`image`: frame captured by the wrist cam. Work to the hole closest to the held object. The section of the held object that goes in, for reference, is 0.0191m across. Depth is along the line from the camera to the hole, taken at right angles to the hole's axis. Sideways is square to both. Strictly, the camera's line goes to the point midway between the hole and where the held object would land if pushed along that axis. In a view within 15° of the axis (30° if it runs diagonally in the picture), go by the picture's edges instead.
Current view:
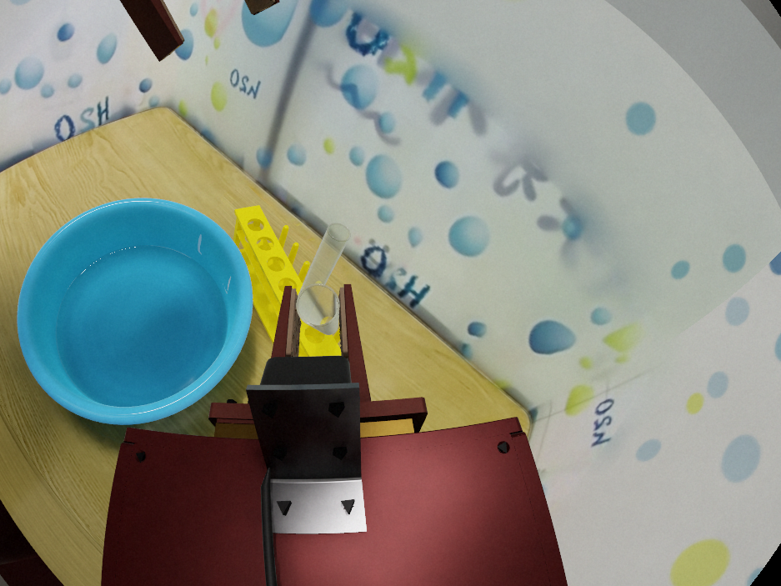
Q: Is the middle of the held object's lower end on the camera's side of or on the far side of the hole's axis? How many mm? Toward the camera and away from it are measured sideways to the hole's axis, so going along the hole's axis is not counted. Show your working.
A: Leading end at [328, 325], hole at [314, 334]
Gap along the axis ≈ 9.6 mm
Pushed straight in, it lands at [326, 329]
Its miss has a component of 9.6 px away from the camera
Scale that way ≈ 0.81 px/mm
Offset = 9.6 / 0.81 = 11.9 mm
Answer: 11.9 mm to the far side

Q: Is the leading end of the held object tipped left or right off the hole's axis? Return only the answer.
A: Right

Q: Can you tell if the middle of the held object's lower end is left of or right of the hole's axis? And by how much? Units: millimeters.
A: 7.8 mm right

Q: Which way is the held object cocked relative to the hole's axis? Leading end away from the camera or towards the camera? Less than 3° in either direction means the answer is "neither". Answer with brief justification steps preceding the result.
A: Leading end at [328, 325]
50 mm back along its center line: [327, 323]
If it were straight, that would be at [345, 300]
The difference has a component of 23.6 px towards the camera
At about 0.89 px/mm, that's 23.6 / 0.89 = 26.5 mm
Its top leans asin(26.5 / 50) = 32° that way, so its leading end points away from the camera
Answer: Away
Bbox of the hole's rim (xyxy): [304, 324, 324, 343]
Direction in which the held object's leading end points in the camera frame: [-0.10, 0.18, 0.98]
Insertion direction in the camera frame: [-0.40, 0.57, 0.72]
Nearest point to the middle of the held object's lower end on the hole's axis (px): [317, 330]
